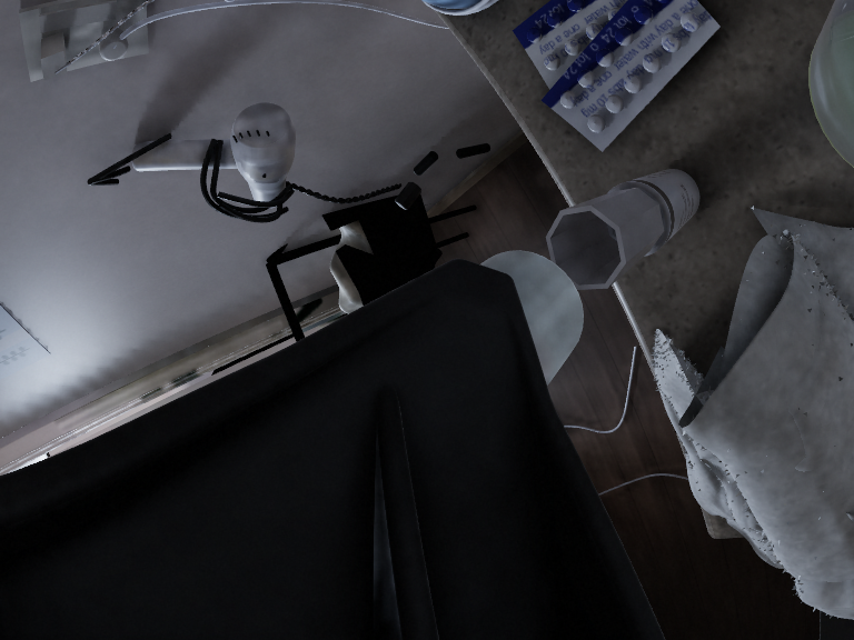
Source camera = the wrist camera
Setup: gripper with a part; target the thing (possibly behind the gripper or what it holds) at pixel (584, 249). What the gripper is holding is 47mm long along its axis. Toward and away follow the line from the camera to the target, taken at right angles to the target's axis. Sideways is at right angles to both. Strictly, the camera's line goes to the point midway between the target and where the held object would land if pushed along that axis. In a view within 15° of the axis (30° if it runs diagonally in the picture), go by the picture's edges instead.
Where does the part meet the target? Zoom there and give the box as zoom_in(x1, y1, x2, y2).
zoom_in(430, 160, 660, 390)
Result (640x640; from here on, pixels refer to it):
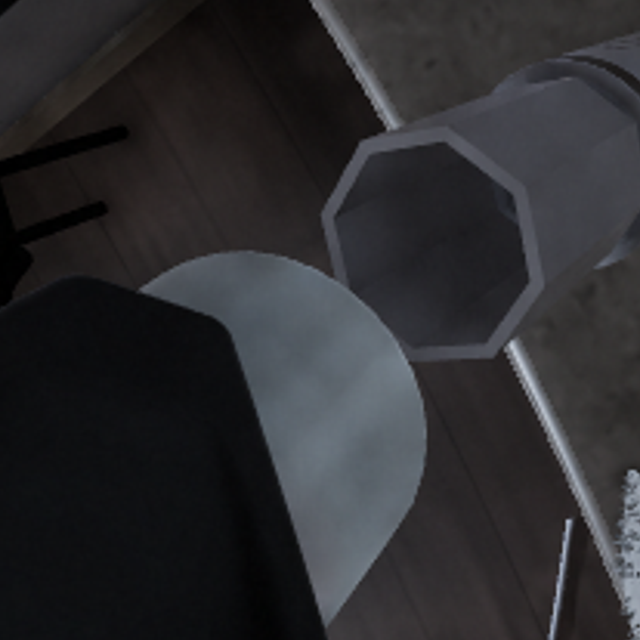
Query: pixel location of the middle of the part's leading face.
[274, 405]
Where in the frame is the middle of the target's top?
[428, 247]
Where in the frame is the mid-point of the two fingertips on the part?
[25, 439]
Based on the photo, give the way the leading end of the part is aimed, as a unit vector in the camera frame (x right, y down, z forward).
[0.61, -0.44, 0.66]
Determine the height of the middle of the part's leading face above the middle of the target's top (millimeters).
22.6
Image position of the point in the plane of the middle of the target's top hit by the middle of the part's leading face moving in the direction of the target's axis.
[387, 329]
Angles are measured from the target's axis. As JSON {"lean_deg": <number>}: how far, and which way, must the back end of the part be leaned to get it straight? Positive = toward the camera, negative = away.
{"lean_deg": -3}
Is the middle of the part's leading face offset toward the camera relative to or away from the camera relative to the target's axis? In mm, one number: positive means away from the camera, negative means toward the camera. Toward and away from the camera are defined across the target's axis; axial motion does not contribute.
+9.2
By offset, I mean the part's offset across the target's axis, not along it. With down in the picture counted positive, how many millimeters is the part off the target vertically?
4.7 mm
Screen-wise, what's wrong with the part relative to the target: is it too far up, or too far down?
It's too far down on the screen.
